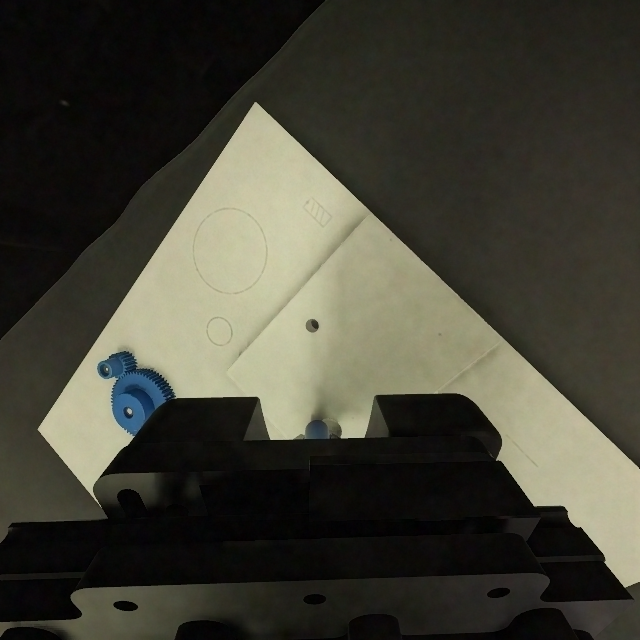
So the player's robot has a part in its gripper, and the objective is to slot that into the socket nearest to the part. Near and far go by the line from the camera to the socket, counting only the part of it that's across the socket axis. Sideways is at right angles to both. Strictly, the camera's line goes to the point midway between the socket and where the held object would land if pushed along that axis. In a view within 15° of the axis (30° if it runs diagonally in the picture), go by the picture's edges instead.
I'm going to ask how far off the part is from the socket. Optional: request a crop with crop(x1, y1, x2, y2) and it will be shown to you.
crop(270, 380, 370, 480)
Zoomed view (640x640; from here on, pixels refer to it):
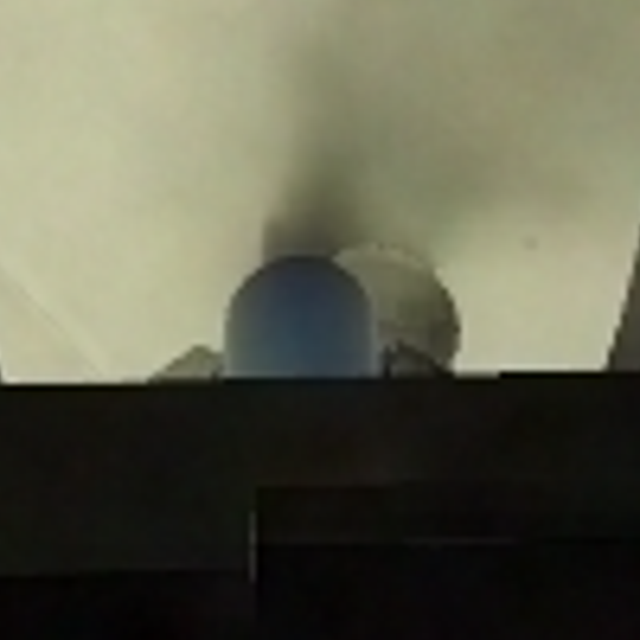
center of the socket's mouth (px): [381, 321]
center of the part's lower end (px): [300, 329]
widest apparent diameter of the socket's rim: 161 px
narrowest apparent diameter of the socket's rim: 138 px
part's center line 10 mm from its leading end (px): [300, 373]
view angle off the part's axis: 24°
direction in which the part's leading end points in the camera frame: [-0.02, -0.01, 1.00]
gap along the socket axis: 3.6 mm
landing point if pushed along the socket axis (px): [308, 311]
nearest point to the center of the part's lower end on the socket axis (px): [374, 340]
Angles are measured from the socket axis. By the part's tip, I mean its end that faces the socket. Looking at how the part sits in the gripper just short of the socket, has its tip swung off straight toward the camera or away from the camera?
Its tip has swung 13° away from the camera.
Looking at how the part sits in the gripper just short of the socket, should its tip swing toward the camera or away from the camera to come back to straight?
Its tip should swing 13° toward the camera.
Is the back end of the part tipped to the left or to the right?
right
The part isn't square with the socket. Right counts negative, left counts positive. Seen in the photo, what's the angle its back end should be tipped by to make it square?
11°
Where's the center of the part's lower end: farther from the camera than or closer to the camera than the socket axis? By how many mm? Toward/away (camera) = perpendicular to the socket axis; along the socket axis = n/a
farther, 2.9 mm
